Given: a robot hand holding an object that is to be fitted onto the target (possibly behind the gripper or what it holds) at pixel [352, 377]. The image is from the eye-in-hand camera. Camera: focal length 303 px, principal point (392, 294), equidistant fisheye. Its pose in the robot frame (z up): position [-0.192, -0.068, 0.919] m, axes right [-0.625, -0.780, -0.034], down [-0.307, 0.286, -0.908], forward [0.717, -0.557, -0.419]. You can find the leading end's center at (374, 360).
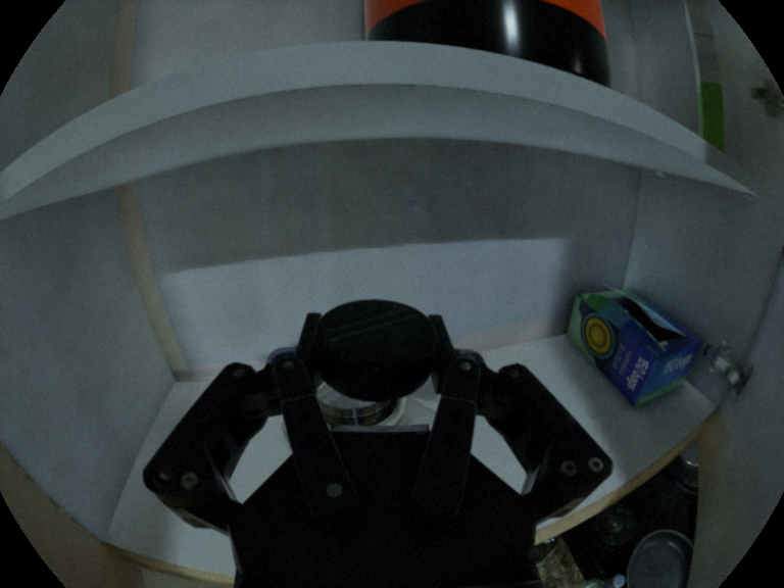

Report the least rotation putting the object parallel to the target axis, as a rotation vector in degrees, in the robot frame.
[-2, 5, 0]
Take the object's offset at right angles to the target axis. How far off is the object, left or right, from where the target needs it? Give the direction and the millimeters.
12.1 mm right
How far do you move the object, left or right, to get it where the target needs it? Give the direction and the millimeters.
12.1 mm left
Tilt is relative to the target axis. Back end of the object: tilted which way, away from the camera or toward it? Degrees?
Toward the camera, 3°
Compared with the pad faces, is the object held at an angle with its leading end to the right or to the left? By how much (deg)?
0 deg
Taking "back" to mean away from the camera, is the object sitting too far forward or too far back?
too far forward
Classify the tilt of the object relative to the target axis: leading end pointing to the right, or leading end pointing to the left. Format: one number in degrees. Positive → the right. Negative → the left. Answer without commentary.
-4
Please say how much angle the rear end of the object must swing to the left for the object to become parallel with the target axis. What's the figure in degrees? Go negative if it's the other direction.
4
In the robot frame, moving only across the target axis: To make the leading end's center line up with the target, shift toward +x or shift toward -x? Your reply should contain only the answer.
+x
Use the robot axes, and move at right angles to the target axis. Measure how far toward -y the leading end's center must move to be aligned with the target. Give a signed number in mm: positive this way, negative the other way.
-7.2
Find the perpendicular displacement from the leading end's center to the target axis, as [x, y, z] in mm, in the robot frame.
[11.7, 7.2, 0.0]
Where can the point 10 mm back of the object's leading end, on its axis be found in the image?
(375, 344)
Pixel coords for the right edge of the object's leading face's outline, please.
(429, 357)
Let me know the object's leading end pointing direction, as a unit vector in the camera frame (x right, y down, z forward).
[-0.05, 0.89, 0.46]
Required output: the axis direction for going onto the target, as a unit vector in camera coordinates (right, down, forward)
[0.03, 0.91, 0.42]
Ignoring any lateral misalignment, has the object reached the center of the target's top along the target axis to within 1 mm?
No
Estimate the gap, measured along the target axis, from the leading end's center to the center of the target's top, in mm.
14.5 mm
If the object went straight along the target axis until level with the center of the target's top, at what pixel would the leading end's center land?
(376, 383)
